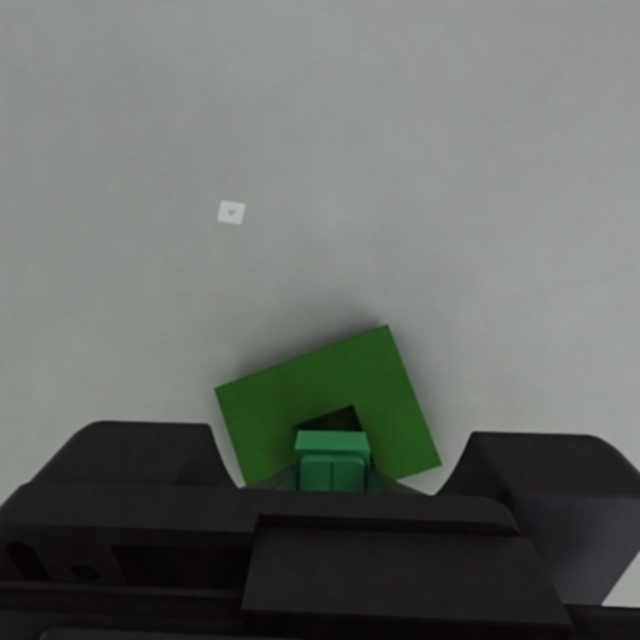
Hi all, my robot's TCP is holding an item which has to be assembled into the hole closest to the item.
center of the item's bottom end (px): [331, 463]
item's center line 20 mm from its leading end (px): [331, 486]
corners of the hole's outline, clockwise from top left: [290, 426], [352, 404], [377, 470], [313, 491]
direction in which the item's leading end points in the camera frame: [0.03, -0.07, 1.00]
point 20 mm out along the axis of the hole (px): [329, 462]
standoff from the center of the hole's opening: 11.7 mm
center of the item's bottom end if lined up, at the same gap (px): [331, 455]
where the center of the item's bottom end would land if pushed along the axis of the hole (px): [333, 454]
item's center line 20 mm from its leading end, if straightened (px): [327, 480]
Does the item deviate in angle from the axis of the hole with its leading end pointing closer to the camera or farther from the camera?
closer
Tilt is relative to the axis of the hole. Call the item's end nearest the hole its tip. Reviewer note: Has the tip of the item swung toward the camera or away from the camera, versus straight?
The tip has swung 6° toward the camera.
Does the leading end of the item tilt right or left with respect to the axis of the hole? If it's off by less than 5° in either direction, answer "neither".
left
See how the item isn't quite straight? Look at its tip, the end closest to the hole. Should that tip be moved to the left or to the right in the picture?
Right
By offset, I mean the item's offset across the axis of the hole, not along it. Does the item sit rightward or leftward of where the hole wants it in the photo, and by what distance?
Rightward, 0.8 mm
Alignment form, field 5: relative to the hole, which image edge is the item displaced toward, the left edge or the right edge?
Right edge
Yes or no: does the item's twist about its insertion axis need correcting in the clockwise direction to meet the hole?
No
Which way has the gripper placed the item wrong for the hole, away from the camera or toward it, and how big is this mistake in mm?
Away from the camera, 3.4 mm.
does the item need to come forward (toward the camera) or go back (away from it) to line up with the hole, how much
forward, 3.4 mm
